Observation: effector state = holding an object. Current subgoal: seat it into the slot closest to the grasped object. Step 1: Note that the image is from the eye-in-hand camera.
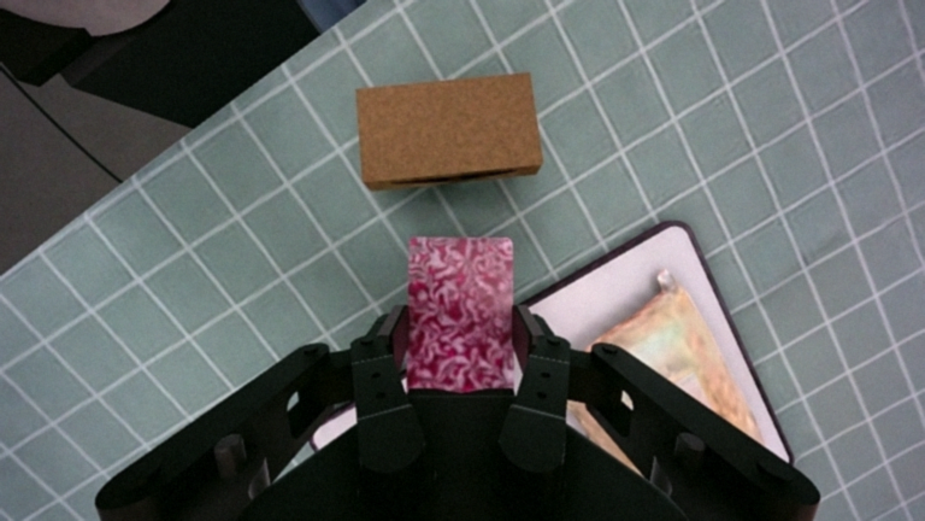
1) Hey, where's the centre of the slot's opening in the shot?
(454, 178)

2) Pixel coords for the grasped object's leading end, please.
(460, 237)

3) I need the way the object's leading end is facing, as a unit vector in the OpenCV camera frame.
[0.00, -1.00, 0.09]

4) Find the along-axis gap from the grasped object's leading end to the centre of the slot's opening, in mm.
24.8 mm

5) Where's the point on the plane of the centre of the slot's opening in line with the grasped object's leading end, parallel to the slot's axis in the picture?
(456, 193)

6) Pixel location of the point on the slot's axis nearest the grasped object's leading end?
(460, 228)

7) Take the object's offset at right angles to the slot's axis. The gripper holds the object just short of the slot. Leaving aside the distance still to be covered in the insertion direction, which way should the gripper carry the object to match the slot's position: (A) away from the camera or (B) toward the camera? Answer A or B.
B

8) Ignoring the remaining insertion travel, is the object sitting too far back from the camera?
Yes.

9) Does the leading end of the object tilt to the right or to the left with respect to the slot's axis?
Right

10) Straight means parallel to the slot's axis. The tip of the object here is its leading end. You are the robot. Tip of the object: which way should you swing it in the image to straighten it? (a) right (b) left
b

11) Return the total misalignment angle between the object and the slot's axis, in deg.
7 degrees
